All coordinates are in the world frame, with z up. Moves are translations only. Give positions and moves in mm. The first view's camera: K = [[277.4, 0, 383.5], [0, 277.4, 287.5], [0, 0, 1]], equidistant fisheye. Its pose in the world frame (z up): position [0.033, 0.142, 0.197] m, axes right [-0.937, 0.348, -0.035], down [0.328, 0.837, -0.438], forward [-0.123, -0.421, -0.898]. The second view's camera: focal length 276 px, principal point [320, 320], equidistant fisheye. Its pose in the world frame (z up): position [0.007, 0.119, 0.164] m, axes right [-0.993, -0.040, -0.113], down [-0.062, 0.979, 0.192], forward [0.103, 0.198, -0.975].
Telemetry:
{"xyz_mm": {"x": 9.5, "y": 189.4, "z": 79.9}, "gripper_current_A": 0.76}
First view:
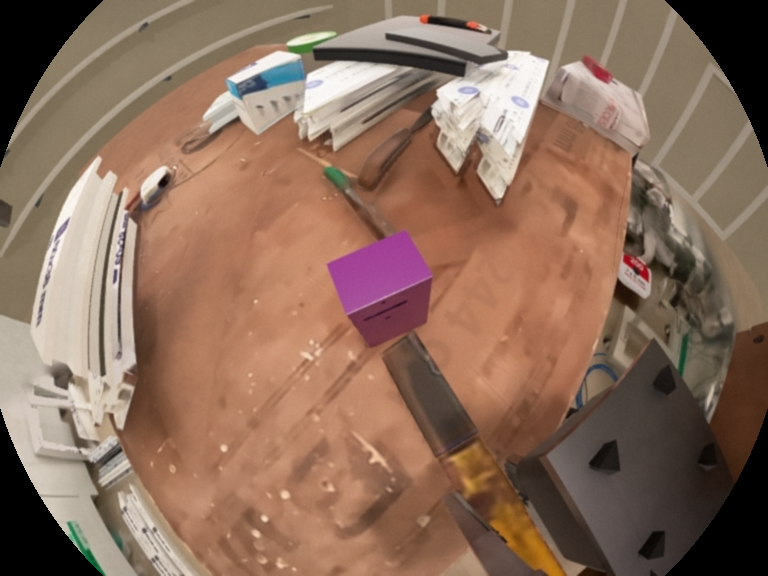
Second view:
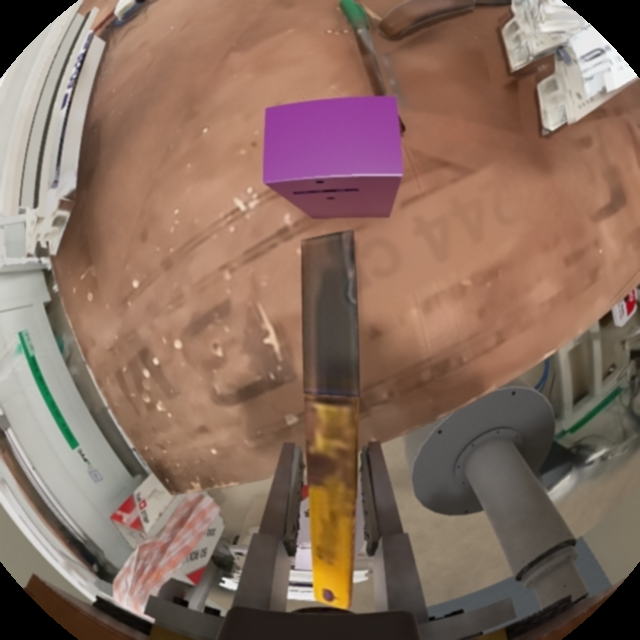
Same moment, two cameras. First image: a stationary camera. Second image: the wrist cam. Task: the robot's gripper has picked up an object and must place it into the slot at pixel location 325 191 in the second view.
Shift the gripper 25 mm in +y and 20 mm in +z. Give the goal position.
{"x": 9.5, "y": 214.4, "z": 99.9}
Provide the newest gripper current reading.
0.76 A
